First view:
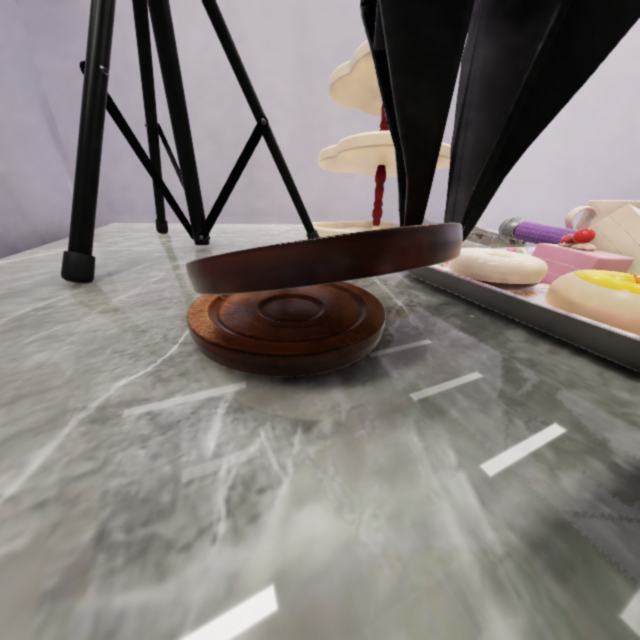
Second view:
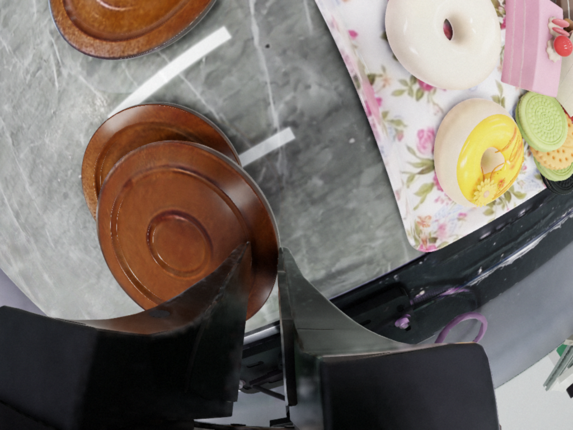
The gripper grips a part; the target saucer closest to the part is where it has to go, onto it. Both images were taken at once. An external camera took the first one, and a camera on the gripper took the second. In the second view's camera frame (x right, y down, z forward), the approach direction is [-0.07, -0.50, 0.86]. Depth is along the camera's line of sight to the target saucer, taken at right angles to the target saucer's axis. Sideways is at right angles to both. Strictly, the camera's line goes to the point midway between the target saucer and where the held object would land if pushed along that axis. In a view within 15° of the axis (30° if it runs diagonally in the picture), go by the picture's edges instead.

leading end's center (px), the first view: (323,271)
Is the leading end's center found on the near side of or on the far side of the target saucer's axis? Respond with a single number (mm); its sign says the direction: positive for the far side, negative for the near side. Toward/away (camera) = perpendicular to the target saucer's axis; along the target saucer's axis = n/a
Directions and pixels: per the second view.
3.3
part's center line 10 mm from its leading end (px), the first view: (320,249)
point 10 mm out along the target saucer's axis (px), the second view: (151,202)
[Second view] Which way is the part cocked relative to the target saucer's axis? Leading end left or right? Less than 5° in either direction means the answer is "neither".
right
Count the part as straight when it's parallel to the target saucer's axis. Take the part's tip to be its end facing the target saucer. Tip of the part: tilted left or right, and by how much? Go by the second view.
Right by 16°
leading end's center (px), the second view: (182,241)
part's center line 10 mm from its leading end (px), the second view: (174,248)
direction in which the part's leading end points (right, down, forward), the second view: [0.13, -0.32, 0.94]
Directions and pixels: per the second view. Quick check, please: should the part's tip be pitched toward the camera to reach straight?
Yes
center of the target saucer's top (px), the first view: (291,300)
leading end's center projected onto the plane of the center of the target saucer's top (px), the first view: (321,317)
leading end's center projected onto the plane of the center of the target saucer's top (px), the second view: (191,219)
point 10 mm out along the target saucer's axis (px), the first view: (290,285)
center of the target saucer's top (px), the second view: (156,194)
